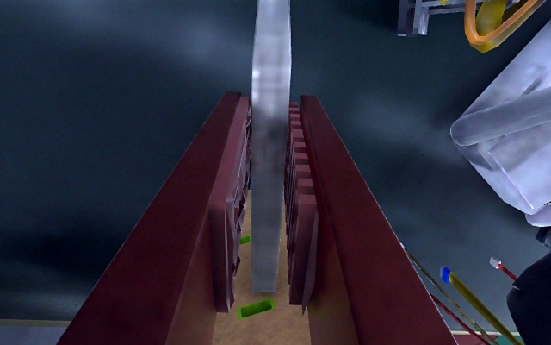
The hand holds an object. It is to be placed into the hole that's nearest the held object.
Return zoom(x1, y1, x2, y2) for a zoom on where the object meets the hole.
zoom(170, 195, 320, 345)
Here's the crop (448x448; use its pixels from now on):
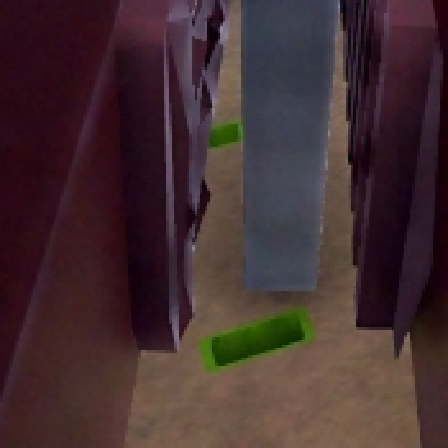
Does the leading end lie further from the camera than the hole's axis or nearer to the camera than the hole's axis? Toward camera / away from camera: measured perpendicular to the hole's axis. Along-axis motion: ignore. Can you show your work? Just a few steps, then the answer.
Leading end at [280, 283], hole at [257, 339]
Gap along the axis ≈ 1.5 mm
Pushed straight in, it lands at [281, 291]
Its miss has a component of 40.9 px further from the camera
Scale that way ≈ 7.47 px/mm
Offset = 40.9 / 7.47 = 5.5 mm
=> Further
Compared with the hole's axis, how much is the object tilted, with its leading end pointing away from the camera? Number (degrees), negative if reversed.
+3
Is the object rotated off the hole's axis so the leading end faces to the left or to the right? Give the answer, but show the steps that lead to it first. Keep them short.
Leading end at [280, 283]
30 mm back along its center line: [289, 83]
If it were straight, that would be at [245, 81]
The difference has a component of 42.6 px to the right
At about 10.1 px/mm, that's 42.6 / 10.1 = 4.2 mm
Its tail end leans asin(4.2 / 30) = 8° that way, so its leading end points to the left
=> Left
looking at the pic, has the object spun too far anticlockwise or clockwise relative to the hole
clockwise
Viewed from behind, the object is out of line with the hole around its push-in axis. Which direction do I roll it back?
Counterclockwise
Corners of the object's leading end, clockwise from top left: [244, 275], [316, 276], [316, 290], [243, 290]
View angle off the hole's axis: 37°
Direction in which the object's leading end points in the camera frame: [-0.05, 0.85, 0.52]
